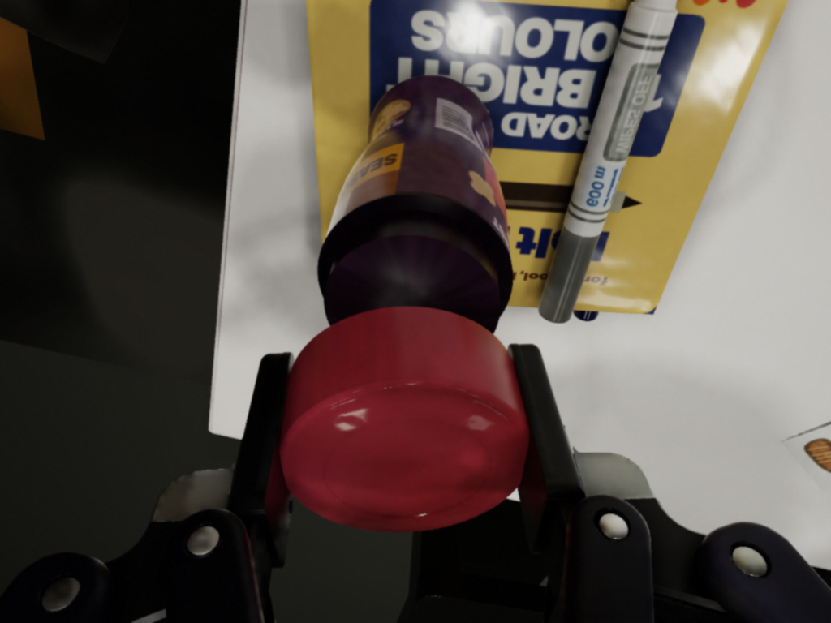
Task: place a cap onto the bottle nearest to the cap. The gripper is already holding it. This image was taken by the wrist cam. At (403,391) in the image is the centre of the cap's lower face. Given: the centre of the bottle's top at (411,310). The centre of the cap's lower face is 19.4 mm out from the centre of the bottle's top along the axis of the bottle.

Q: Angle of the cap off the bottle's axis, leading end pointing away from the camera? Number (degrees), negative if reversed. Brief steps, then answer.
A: Leading end at (403,391)
20 mm back along its center line: (407,469)
If it were straight, that would be at (394,468)
The difference has a component of 0.8 px farther from the camera
At about 3.1 px/mm, that's 0.8 / 3.1 = 0.3 mm
Its tail end leans asin(0.3 / 20) = 1° that way, so its leading end points closer to the camera
Answer: -1
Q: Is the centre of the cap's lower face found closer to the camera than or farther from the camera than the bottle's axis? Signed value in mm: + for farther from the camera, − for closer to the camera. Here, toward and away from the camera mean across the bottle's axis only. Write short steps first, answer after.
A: Leading end at (403,391), bottle at (411,310)
Gap along the axis ≈ 19.4 mm
Pushed straight on, it lands at (409,333)
Its miss has a component of 22.7 px farther from the camera
Scale that way ≈ 3.14 px/mm
Offset = 22.7 / 3.14 = 7.2 mm
Answer: 7.2
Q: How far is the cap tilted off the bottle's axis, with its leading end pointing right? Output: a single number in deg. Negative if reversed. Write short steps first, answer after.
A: Leading end at (403,391)
20 mm back along its center line: (407,469)
If it were straight, that would be at (394,468)
The difference has a component of 12.6 px right
At about 5.19 px/mm, that's 12.6 / 5.19 = 2.4 mm
Its tail end leans asin(2.4 / 20) = 7° that way, so its leading end points left
Answer: -7
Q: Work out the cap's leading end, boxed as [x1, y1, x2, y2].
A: [288, 305, 515, 458]
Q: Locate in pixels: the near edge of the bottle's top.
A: (419,234)
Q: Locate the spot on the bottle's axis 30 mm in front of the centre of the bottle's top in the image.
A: (400,406)
